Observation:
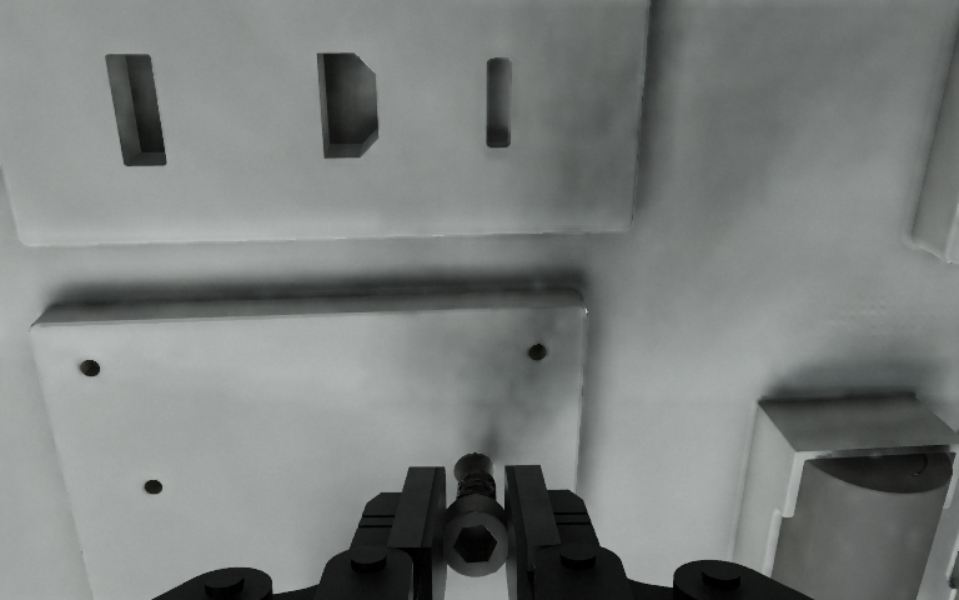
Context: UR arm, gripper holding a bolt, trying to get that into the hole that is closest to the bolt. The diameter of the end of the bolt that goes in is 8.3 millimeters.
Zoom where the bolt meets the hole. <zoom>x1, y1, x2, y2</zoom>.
<zoom>350, 360, 590, 600</zoom>
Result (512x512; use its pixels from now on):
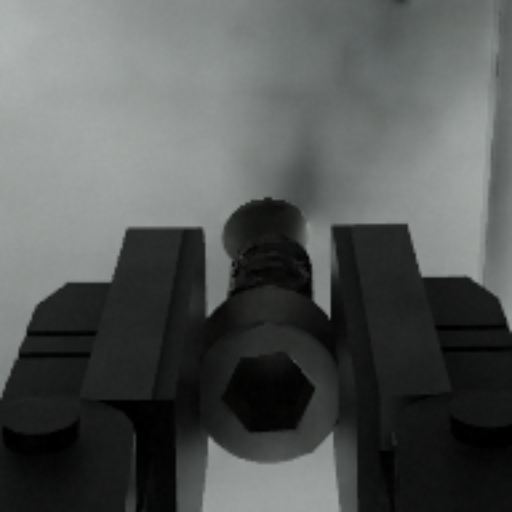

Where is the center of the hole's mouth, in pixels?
(266, 236)

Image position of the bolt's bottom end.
(271, 271)

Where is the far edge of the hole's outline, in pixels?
(271, 270)

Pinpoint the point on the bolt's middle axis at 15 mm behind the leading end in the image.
(269, 330)

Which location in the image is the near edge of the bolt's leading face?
(266, 231)

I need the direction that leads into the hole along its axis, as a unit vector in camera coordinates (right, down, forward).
[-0.09, -0.40, 0.91]

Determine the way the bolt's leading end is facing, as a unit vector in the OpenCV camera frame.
[0.01, -0.13, 0.99]

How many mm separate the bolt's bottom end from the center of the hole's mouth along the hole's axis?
7 mm

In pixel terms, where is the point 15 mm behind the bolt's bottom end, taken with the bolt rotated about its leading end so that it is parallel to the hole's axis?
(285, 370)

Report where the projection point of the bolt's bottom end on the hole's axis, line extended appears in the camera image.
(271, 274)

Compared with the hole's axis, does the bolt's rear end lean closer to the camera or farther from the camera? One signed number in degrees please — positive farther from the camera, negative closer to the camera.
-16

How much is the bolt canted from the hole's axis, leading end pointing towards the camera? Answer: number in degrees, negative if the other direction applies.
-16
